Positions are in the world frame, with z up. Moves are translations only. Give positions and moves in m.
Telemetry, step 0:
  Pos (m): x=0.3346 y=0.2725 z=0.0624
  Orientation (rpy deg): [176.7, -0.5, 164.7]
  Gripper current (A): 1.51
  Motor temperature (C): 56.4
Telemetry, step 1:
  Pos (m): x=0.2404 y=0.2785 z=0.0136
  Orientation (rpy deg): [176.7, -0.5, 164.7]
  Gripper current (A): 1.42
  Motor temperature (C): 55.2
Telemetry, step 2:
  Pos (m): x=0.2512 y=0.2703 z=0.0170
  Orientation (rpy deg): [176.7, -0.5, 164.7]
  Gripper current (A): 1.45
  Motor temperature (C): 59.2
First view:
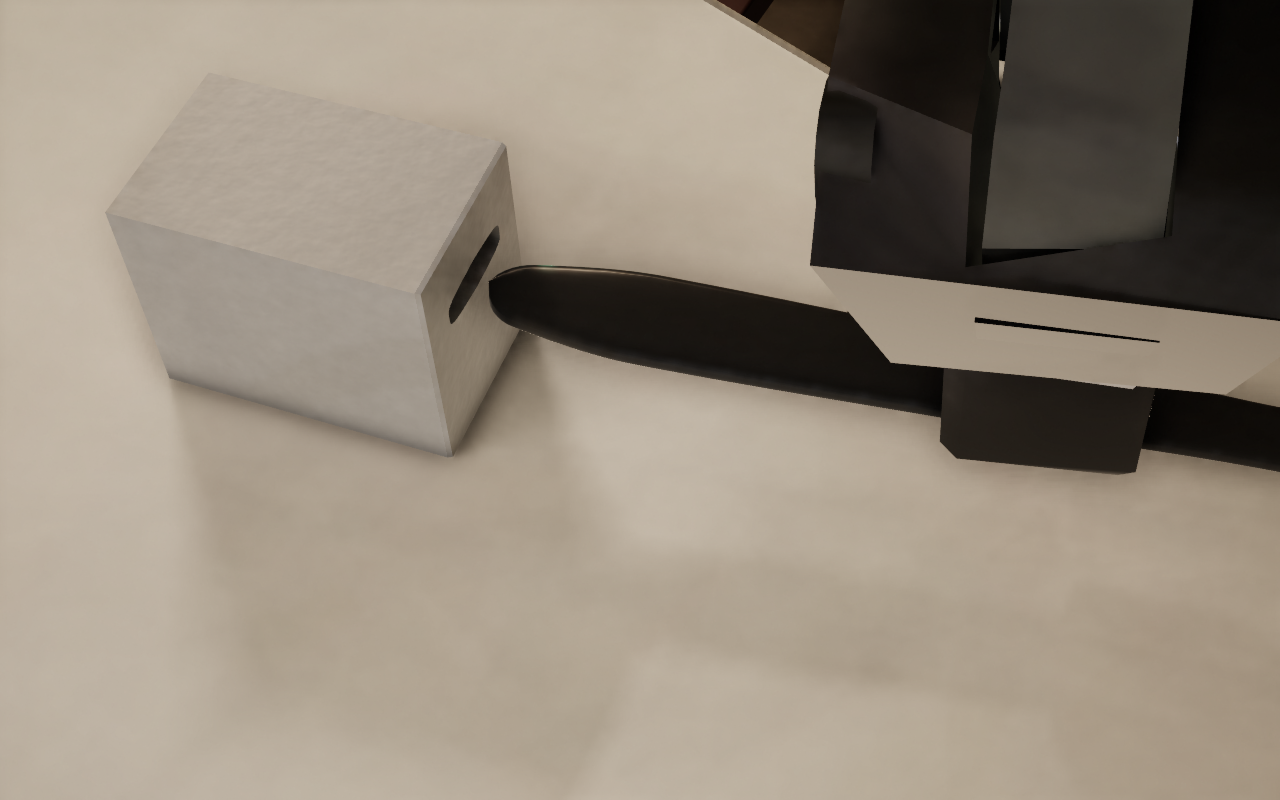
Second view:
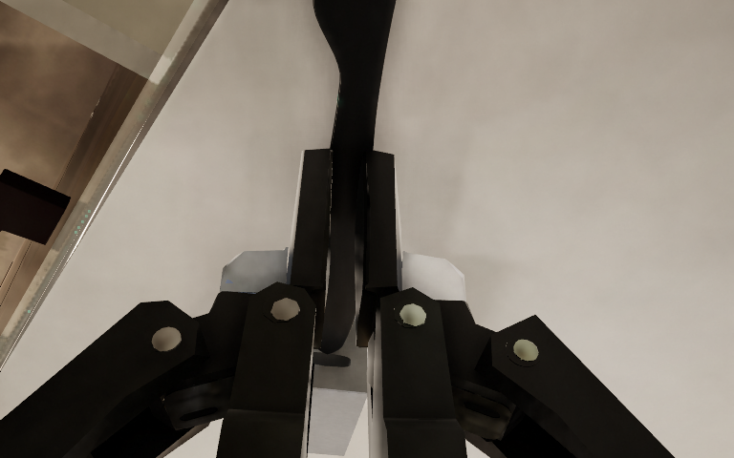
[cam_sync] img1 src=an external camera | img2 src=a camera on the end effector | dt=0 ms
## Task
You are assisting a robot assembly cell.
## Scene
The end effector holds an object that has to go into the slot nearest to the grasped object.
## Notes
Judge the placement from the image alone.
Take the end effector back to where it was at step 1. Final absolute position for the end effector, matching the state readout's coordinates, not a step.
x=0.2404 y=0.2785 z=0.0136
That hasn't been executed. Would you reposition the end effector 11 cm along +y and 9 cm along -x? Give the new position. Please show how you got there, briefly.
Now at x=0.2512 y=0.2703 z=0.0170
Move by x=-0.0900 y=0.1100 z=0.0000
x: 0.2512 - 0.0900 = 0.1612
y: 0.2703 + 0.1100 = 0.3803
z: 0.0170 + 0.0000 = 0.0170
So: x=0.1612 y=0.3803 z=0.0170
